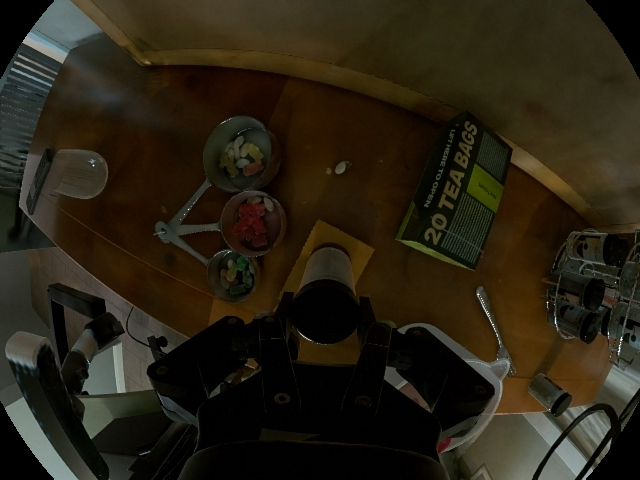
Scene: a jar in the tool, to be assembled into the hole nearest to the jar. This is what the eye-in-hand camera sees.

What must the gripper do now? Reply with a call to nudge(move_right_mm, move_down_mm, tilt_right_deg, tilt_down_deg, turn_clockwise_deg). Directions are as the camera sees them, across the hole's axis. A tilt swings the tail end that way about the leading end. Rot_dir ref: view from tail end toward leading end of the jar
nudge(0.4, -2.4, 1, -11, 0)
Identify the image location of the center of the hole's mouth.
(329, 264)
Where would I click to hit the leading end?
(329, 268)
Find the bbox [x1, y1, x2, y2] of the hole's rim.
[307, 242, 352, 286]
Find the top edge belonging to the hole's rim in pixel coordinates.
(329, 242)
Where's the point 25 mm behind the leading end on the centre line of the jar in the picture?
(328, 278)
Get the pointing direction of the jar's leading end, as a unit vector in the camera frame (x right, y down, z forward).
[0.06, -0.25, 0.97]
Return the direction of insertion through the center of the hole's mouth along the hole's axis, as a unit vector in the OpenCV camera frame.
[0.05, -0.06, 1.00]
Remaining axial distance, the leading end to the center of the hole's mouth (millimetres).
Hard to tell from nearly end-on: about 0 to 21 mm. A look from the side would settle it.
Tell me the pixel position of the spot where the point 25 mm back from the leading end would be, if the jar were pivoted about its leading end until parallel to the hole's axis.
(328, 273)
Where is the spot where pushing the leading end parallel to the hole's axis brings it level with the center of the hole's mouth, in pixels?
(329, 266)
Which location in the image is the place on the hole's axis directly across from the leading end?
(329, 265)
